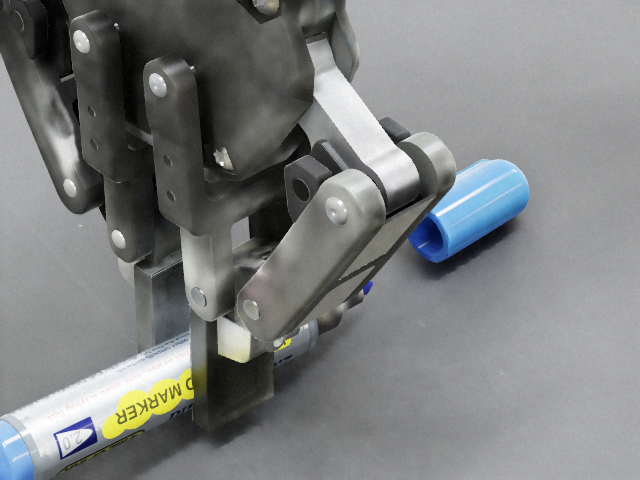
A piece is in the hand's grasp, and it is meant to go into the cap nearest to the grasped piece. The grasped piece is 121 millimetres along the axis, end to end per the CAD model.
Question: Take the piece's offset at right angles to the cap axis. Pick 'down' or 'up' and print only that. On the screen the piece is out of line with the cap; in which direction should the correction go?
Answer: up

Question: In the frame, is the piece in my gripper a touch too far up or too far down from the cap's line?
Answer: down

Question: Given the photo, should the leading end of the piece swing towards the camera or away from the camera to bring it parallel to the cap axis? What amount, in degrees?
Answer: Towards, 4°

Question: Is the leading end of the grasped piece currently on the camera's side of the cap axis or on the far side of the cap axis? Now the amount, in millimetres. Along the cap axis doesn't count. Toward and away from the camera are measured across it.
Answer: Camera's side, 3 mm
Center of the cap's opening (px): (425, 234)
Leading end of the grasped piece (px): (371, 282)
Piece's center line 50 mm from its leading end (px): (228, 351)
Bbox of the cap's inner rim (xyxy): [409, 212, 442, 255]
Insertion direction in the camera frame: [0.73, -0.42, 0.54]
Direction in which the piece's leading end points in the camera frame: [0.74, -0.33, 0.59]
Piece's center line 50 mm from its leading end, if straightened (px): (230, 368)
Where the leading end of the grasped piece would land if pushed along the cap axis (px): (437, 243)
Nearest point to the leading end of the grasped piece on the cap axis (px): (360, 273)
